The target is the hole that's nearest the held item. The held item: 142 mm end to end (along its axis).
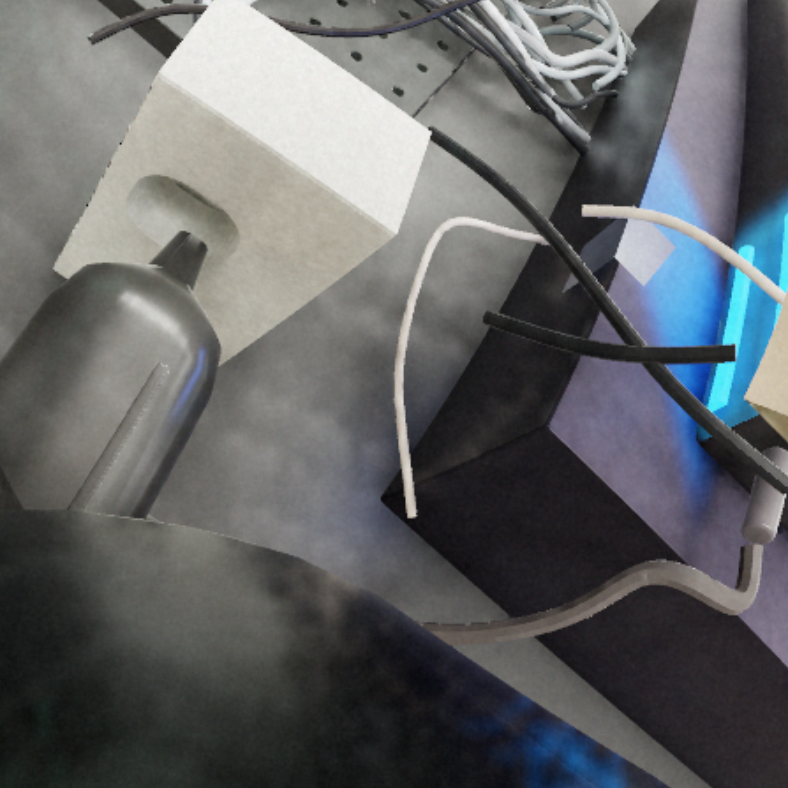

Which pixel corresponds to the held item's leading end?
[190, 244]

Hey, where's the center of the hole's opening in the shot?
[181, 222]

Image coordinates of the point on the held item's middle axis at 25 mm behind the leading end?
[145, 318]

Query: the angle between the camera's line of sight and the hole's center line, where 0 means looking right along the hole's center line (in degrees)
56.0

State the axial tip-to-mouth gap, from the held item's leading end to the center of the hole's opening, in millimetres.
6

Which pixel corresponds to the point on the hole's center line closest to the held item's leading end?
[171, 238]

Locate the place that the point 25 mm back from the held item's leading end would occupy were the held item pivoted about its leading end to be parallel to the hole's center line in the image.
[146, 317]

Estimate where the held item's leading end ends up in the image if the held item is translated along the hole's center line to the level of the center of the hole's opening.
[200, 228]

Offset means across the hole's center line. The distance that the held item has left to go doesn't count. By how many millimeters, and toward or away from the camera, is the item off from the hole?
2 mm toward the camera.

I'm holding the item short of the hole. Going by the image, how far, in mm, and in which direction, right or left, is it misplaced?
5 mm, right

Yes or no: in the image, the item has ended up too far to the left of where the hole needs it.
No

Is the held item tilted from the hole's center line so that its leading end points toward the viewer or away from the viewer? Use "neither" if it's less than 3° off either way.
neither

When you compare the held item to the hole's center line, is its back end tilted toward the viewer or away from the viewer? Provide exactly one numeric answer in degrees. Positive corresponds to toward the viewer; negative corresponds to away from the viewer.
-1.4
